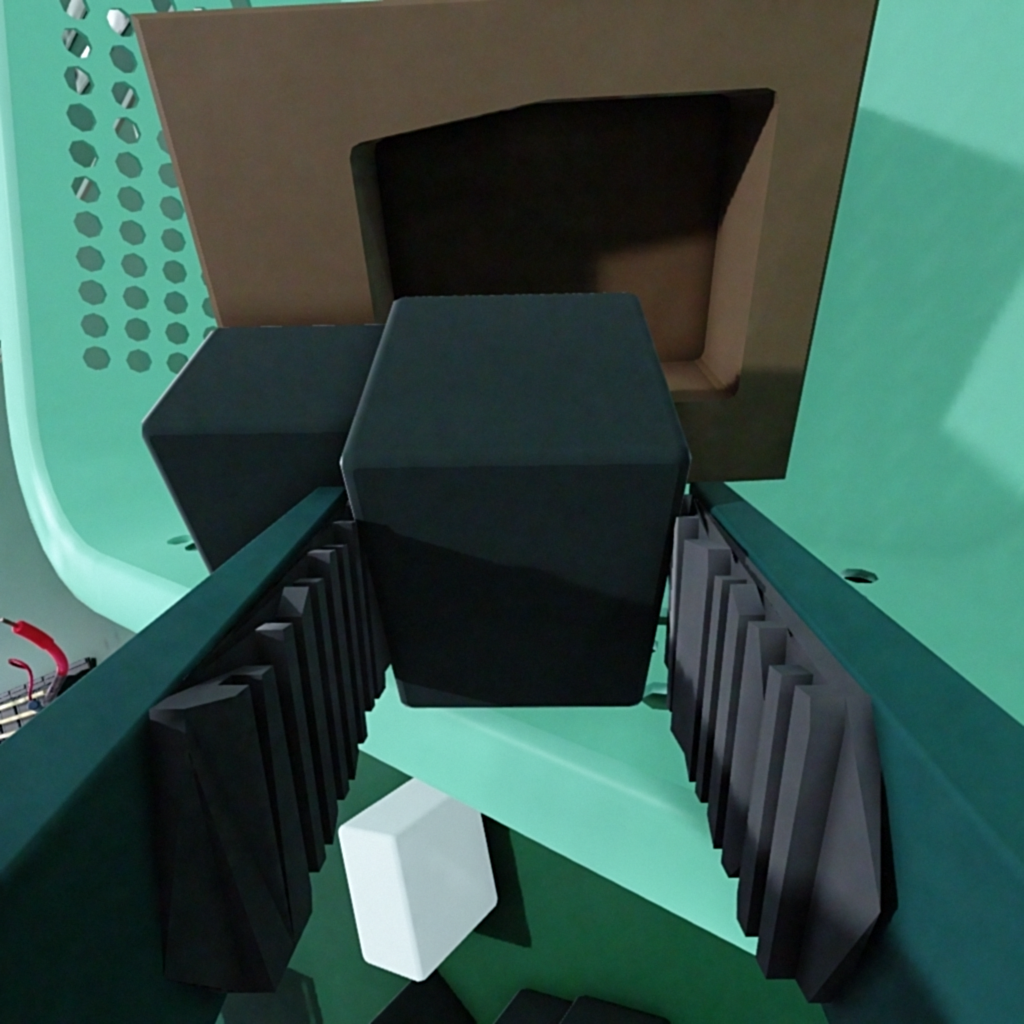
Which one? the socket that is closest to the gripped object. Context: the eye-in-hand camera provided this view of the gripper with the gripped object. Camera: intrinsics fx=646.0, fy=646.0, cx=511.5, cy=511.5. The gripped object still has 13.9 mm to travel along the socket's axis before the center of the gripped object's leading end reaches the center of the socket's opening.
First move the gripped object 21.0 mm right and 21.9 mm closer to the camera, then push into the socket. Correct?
Not yet. Swing the gripped object's rear end 11 degrees closer to the camera, pivoting on its leading end. Then make that move, and guide it straight in.
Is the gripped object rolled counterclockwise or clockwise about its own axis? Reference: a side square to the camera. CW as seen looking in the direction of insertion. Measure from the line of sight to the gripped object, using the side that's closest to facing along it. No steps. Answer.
counterclockwise
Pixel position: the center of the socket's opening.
(562, 271)
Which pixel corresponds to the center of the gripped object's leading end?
(435, 428)
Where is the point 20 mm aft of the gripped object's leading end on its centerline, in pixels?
(422, 509)
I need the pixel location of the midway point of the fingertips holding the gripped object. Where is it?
(521, 579)
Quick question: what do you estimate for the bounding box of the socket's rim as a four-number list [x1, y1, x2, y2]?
[351, 88, 772, 408]
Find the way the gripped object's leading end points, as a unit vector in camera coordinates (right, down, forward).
[0.01, -0.67, 0.75]
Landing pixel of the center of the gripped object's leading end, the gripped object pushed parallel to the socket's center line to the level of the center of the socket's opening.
(442, 397)
